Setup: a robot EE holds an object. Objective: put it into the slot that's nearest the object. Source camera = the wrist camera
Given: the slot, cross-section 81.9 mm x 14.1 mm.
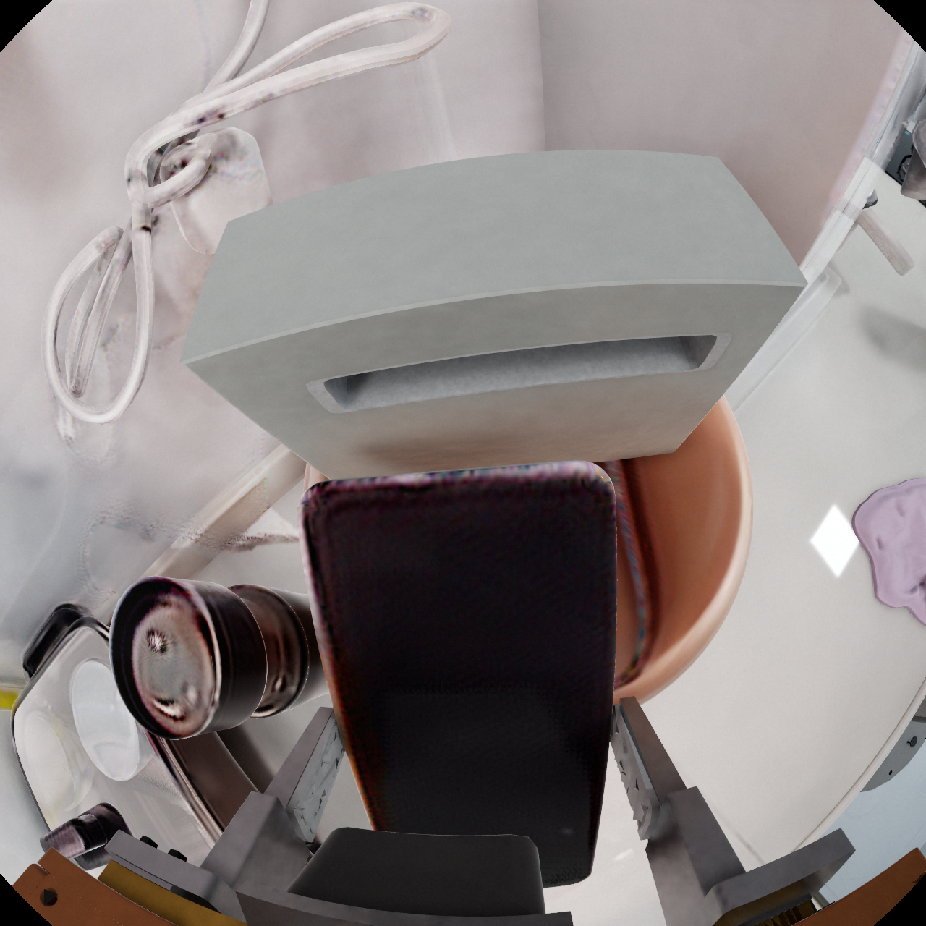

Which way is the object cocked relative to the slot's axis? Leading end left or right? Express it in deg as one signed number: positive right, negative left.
1
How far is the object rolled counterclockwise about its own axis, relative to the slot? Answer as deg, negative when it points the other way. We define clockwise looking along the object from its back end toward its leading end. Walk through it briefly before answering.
Across its leading end, its midline runs from (311, 481) to (591, 457)
Matched to the slot, that would run from (314, 480) to (593, 457)
So it's rolled about 3° clockwise
=> -3
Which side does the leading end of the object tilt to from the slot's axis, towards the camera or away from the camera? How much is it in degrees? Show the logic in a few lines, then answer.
If it were straight, the object would be seen about 71° from end-on
It's seen about 94° from end-on
Its back end leans 94 - 71 = 23° away from the camera, so its leading end points towards the camera
=> 23 degrees towards
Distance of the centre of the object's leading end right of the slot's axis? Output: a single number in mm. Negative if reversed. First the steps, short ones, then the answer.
Leading end at (447, 469), slot at (527, 368)
Gap along the axis ≈ 12.3 mm
Pushed straight in, it lands at (444, 422)
Its miss has a component of 88.0 px left
Scale that way ≈ 4.52 px/mm
Offset = 88.0 / 4.52 = 19.5 mm
=> -19.5
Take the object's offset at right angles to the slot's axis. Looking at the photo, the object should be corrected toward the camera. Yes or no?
Yes
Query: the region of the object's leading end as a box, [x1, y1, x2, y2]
[304, 456, 596, 483]
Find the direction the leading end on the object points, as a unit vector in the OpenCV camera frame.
[-0.09, -0.99, -0.05]
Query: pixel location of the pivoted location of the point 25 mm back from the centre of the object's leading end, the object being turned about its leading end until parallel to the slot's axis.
(456, 577)
